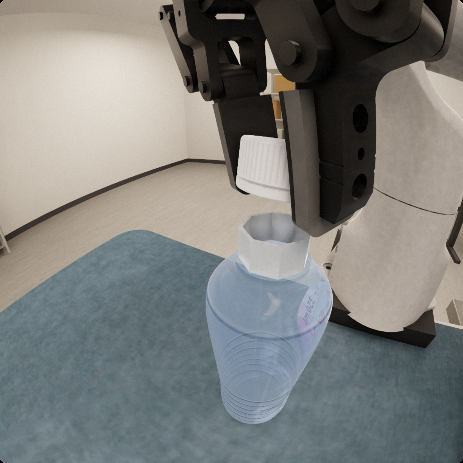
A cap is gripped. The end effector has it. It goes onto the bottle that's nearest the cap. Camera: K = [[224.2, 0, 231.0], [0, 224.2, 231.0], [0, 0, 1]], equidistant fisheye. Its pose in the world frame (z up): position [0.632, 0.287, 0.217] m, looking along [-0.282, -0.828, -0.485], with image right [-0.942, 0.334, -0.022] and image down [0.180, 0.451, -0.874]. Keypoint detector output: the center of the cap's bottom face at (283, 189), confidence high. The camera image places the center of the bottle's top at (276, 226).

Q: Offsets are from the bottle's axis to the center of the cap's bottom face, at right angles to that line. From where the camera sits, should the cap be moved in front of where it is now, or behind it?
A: in front
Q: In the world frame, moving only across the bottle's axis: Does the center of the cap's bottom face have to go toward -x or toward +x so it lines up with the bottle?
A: +x
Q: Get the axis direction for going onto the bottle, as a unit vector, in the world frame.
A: [0.00, 0.00, -1.00]
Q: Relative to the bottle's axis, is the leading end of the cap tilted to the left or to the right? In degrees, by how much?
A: Left, 4.9 degrees
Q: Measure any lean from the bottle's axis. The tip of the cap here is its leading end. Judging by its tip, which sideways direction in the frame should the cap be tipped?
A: Right
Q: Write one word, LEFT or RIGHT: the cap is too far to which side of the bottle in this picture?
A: RIGHT
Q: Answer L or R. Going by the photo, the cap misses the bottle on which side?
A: R
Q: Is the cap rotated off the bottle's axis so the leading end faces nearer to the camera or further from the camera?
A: Nearer
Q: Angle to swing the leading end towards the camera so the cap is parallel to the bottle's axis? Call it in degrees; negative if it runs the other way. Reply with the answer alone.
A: -5.3
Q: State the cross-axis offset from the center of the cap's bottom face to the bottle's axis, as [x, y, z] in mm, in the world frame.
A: [2.3, 0.7, 0.0]
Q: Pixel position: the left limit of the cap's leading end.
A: (236, 182)
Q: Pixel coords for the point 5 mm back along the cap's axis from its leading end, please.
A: (285, 175)
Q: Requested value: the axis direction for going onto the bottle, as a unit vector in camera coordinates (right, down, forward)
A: [0.02, 0.87, 0.49]
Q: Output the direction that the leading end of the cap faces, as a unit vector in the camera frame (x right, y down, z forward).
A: [-0.08, 0.90, 0.42]
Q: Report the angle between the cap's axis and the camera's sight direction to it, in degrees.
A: 77.5 degrees
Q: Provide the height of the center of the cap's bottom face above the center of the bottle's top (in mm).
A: 13.8 mm
